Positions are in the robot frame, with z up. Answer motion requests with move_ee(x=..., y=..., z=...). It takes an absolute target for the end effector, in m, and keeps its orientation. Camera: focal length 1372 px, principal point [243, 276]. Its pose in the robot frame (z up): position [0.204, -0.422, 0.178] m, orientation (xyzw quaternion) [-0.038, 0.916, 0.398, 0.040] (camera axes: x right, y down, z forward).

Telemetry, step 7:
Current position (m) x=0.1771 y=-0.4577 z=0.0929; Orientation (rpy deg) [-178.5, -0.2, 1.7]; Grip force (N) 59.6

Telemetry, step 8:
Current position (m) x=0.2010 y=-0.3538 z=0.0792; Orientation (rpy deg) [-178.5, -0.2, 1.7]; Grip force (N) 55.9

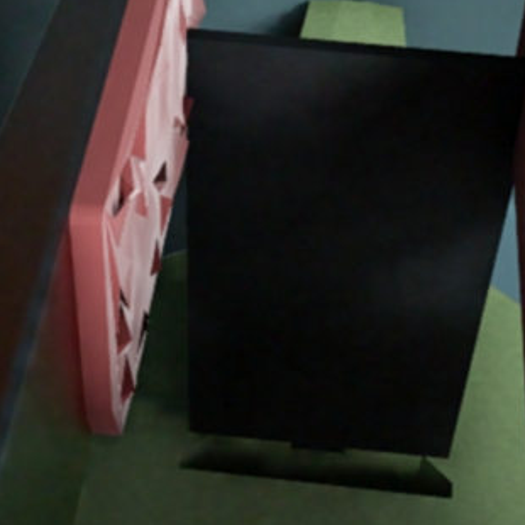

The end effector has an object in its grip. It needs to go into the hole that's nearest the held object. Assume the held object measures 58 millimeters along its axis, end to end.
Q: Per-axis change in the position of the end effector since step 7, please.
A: x=0.0239 y=0.1039 z=-0.0137
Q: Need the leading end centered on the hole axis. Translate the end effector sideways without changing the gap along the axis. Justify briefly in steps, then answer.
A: Now at x=0.2010 y=-0.3538 z=0.0792
Move by x=0.0000 y=0.0000 z=0.0024
x: 0.2010 + 0.0000 = 0.2010
y: -0.3538 + 0.0000 = -0.3538
z: 0.0792 + 0.0024 = 0.0816
Final answer: move_ee(x=0.2010, y=-0.3538, z=0.0816)
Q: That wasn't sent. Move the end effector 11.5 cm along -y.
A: move_ee(x=0.2010, y=-0.4688, z=0.0792)
